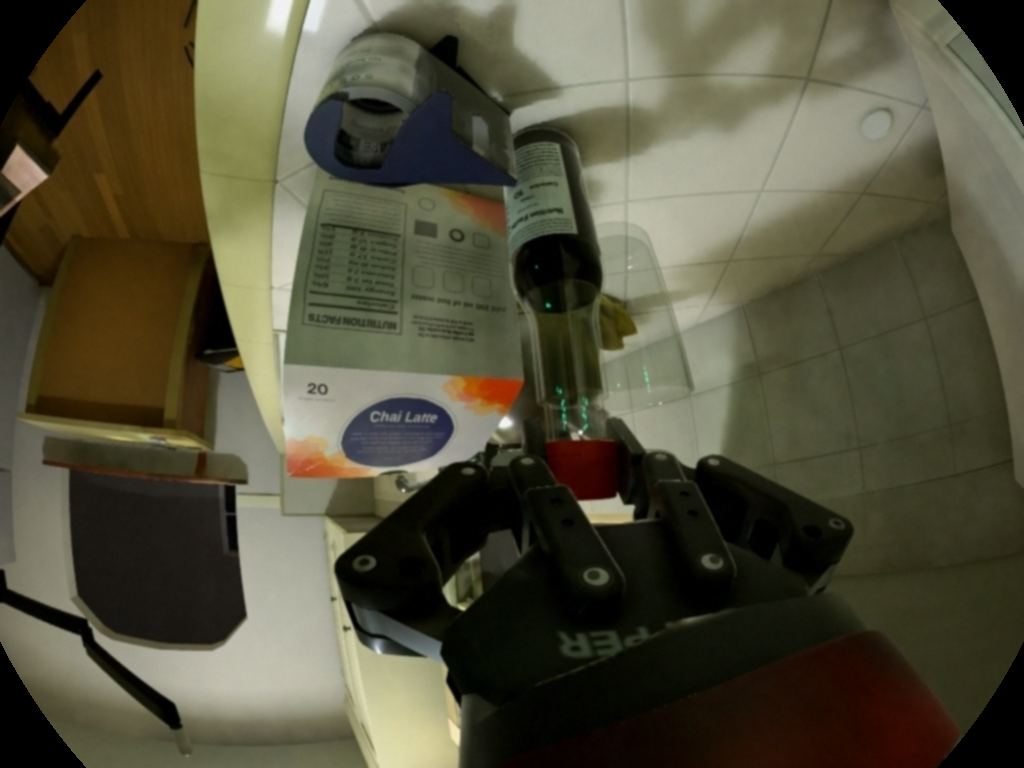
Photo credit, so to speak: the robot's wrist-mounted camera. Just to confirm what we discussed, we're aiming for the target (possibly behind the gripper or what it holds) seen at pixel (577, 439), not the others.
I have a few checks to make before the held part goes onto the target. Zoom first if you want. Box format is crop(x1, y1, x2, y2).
crop(520, 420, 650, 550)
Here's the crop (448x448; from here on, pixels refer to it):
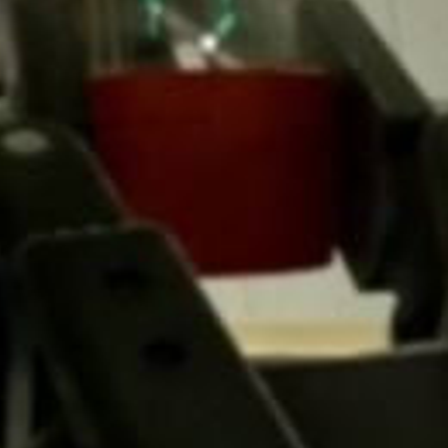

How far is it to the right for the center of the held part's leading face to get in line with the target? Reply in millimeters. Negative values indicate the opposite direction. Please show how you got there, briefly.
Leading end at (197, 80), target at (197, 66)
Gap along the axis ≈ 2.6 mm
Pushed straight on, it lands at (195, 58)
Its miss has a component of 0.9 px to the left
Scale that way ≈ 8.23 px/mm
Offset = 0.9 / 8.23 = 0.1 mm
So: 0.1

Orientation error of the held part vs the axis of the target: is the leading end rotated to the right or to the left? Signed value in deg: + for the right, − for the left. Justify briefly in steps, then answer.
Leading end at (197, 80)
20 mm back along its center line: (200, 250)
If it were straight, that would be at (212, 249)
The difference has a component of 11.6 px to the left
At about 8.61 px/mm, that's 11.6 / 8.61 = 1.3 mm
Its tail end leans asin(1.3 / 20) = 4° that way, so its leading end points to the right
So: 4

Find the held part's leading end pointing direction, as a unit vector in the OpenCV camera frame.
[0.00, -0.97, 0.23]

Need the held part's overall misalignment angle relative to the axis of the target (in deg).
4
